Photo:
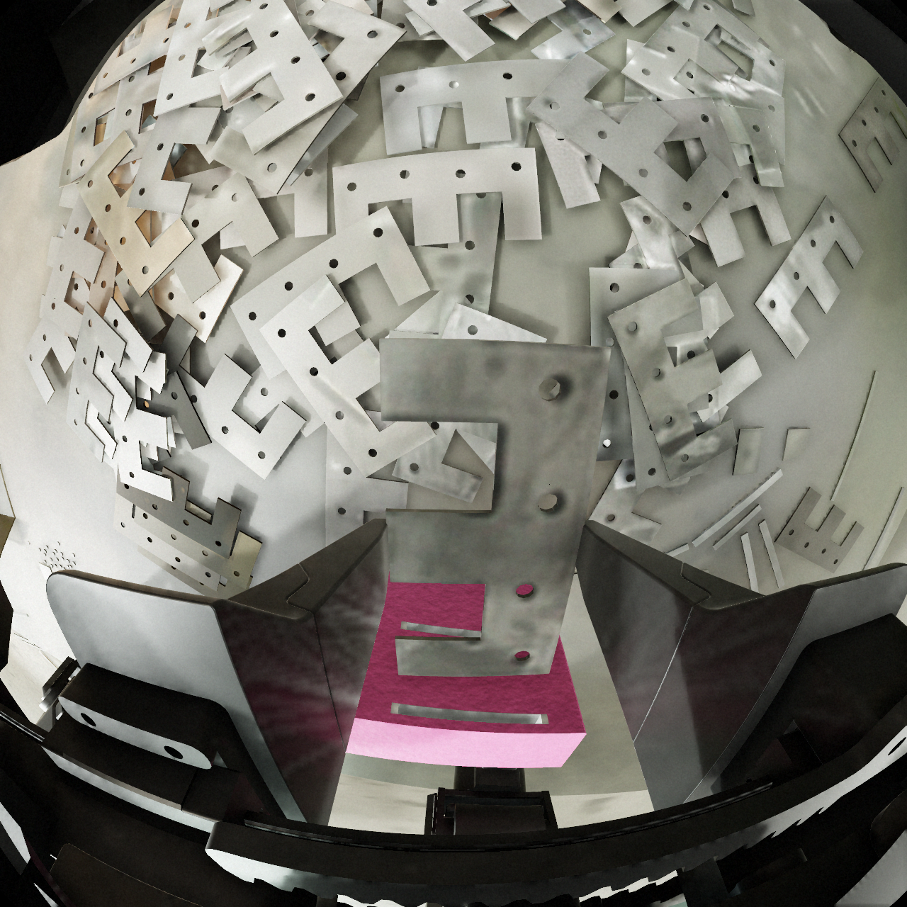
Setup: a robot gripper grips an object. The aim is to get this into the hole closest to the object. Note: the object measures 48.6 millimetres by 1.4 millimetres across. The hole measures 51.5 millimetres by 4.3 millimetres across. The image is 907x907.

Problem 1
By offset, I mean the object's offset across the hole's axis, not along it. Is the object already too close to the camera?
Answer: No
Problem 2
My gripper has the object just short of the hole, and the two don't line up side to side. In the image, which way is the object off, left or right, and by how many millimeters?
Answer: Left, 4.1 mm
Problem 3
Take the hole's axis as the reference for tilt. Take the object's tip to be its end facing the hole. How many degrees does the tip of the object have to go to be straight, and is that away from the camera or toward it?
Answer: 4°, toward the camera
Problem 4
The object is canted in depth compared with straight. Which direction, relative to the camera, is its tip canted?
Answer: Away from the camera
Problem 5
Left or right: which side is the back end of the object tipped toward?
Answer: Left
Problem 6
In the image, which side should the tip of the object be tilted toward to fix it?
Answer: Left
